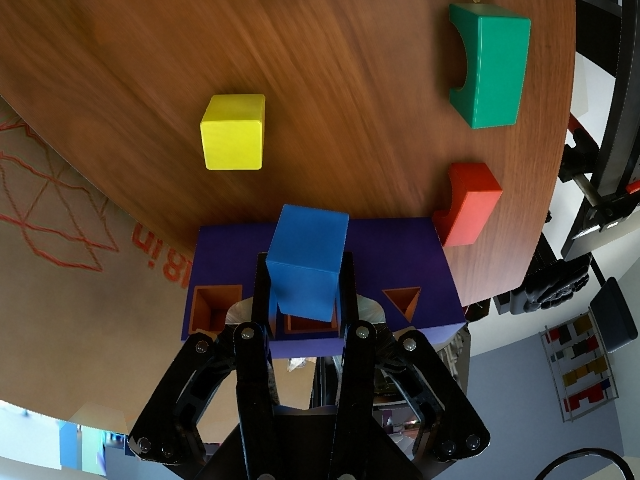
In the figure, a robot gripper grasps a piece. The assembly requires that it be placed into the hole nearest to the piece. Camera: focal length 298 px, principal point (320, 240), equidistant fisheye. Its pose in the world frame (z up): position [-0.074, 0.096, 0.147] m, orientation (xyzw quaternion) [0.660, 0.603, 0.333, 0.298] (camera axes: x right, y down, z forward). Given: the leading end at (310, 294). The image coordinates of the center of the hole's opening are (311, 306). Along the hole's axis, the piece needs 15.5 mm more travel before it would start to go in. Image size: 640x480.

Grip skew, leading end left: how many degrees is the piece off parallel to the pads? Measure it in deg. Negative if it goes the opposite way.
0
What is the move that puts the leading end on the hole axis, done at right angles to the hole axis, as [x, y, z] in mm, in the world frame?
[0.0, 0.1, 0.6]
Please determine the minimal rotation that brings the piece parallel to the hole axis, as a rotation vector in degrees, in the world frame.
[0, -4, -1]
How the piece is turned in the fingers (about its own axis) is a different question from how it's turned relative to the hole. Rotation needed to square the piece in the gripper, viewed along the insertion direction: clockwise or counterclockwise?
Counterclockwise
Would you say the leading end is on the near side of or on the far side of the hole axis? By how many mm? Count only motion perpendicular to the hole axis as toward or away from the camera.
0.6 mm to the far side
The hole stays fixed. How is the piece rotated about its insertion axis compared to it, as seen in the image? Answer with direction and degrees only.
clockwise 15 degrees
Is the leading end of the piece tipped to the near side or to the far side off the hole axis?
far side
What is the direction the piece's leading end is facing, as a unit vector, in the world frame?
[1.00, -0.06, -0.07]
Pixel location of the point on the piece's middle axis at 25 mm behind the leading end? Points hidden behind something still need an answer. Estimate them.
(310, 275)
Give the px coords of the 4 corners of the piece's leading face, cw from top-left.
(292, 267), (339, 276), (330, 323), (280, 313)
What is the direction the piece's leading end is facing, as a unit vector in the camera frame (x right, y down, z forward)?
[-0.01, 0.55, 0.84]
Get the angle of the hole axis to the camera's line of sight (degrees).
24
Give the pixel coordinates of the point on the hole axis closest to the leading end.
(310, 295)
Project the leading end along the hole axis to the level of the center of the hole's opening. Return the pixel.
(310, 305)
